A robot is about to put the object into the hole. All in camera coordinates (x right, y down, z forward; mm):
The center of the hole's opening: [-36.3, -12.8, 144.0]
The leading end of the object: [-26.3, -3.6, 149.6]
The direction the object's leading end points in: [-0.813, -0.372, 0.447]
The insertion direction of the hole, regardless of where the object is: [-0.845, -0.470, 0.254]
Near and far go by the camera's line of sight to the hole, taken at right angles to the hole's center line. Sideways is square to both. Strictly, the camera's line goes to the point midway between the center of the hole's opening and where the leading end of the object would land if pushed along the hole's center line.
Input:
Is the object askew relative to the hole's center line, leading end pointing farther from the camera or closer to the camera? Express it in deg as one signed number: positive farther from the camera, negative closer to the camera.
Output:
+12

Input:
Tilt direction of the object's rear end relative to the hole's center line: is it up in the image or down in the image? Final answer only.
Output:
up

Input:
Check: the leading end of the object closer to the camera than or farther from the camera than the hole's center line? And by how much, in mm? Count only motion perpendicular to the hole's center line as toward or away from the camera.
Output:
farther, 9.0 mm

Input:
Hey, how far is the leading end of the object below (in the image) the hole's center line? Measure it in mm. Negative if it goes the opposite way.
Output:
+2.6
